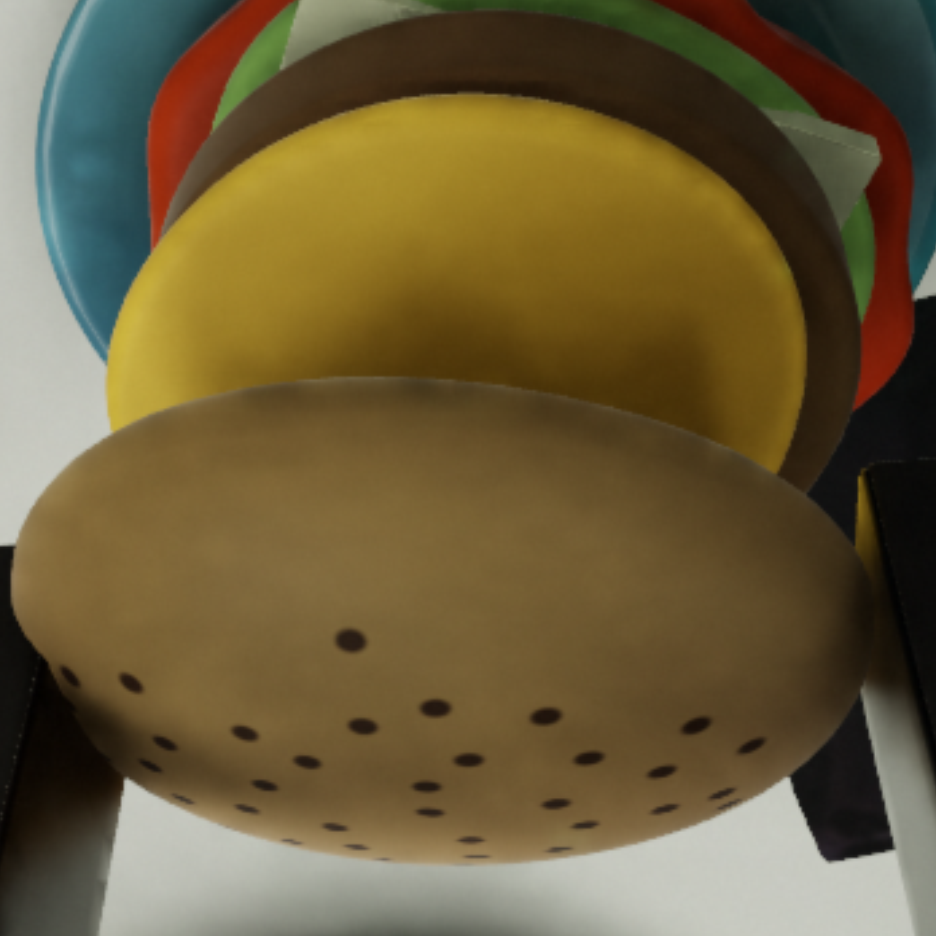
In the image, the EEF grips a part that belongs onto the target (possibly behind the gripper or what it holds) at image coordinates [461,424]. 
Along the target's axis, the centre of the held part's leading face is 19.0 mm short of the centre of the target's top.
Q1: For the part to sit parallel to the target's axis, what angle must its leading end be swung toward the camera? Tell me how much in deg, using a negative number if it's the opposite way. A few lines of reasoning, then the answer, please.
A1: If it were straight, the part would be seen about 44° from end-on
It's seen about 64° from end-on
Its tail end leans 64 - 44 = 20° away from the camera, so its leading end points toward the camera
=> -20
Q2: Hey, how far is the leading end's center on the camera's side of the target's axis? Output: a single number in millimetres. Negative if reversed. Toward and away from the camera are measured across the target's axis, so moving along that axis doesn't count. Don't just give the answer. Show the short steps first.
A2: Leading end at (449, 563), target at (461, 424)
Gap along the axis ≈ 19.0 mm
Pushed straight on, it lands at (461, 420)
Its miss has a component of 4.9 px toward the camera
Scale that way ≈ 8.46 px/mm
Offset = 4.9 / 8.46 = 0.6 mm
=> 0.6
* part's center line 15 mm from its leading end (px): (436, 736)
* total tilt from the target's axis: 21°
